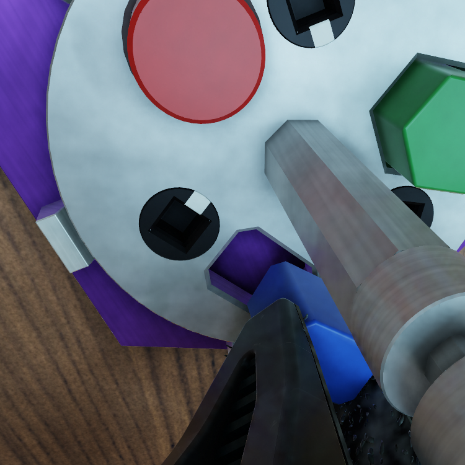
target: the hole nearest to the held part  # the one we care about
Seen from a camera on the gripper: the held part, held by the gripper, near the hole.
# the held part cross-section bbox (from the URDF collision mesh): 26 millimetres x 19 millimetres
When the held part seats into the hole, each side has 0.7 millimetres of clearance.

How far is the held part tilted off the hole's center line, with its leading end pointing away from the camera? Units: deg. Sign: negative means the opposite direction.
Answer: 1
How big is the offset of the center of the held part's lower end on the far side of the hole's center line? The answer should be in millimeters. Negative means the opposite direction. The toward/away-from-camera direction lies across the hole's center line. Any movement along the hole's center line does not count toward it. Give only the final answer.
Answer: 9
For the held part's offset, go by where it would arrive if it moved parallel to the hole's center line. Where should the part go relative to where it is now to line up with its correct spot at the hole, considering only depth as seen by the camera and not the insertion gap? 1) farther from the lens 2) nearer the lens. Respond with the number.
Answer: 2
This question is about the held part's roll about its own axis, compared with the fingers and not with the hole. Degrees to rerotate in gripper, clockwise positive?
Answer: +8°
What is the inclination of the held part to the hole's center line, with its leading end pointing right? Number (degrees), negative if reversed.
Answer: -1
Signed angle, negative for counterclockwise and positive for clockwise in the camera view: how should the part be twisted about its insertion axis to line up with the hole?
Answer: 8°
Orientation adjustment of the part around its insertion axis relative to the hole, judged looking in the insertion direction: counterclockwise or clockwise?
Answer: clockwise
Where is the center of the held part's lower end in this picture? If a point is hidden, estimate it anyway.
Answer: [296, 300]
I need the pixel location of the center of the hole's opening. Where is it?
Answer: [263, 277]
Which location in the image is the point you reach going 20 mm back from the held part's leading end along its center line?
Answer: [315, 339]
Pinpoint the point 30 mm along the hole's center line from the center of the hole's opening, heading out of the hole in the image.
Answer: [285, 338]
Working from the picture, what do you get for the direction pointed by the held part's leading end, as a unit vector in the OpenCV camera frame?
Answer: [-0.27, -0.51, 0.82]
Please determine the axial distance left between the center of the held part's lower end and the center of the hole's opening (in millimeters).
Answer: 3
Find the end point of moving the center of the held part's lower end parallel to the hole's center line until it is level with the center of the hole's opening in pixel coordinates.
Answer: [294, 295]
